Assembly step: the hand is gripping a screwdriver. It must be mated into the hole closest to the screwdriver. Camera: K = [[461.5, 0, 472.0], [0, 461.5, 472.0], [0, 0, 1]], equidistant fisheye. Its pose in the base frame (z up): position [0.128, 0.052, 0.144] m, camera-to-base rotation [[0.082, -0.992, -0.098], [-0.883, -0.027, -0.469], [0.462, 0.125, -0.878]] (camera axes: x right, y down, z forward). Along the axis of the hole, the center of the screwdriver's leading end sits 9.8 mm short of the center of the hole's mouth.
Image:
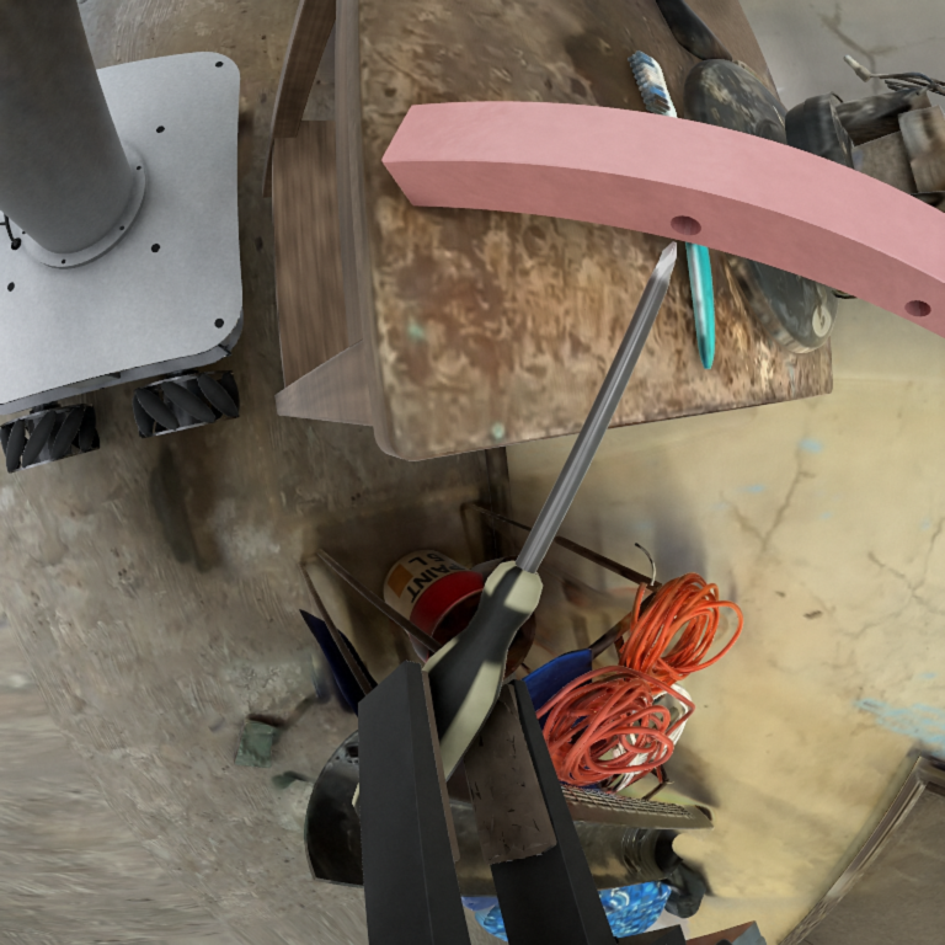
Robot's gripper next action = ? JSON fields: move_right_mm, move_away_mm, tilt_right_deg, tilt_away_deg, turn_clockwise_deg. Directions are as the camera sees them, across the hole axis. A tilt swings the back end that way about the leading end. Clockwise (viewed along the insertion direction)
{"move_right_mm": 2.3, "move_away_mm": 4.1, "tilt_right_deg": 10, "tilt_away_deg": 0, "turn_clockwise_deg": 0}

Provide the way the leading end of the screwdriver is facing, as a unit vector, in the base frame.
[0.93, -0.35, 0.13]

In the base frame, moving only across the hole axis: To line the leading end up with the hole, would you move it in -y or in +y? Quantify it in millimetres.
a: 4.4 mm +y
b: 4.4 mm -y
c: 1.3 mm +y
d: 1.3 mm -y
b

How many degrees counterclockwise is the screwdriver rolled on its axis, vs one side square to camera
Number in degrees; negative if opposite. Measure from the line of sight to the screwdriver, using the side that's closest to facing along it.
+7

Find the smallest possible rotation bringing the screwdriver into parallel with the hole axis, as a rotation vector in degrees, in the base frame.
[2, 7, 6]

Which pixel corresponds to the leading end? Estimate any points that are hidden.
[674, 242]

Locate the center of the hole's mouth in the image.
[685, 225]

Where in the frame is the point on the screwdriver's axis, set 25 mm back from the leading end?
[643, 319]

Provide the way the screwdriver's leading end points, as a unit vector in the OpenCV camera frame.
[0.44, -0.90, -0.04]

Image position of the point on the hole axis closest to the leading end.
[681, 253]

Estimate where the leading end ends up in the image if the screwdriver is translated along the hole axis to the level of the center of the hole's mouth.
[679, 215]

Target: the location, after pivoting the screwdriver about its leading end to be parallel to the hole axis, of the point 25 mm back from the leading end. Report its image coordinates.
[659, 324]

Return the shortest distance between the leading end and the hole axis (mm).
4.7
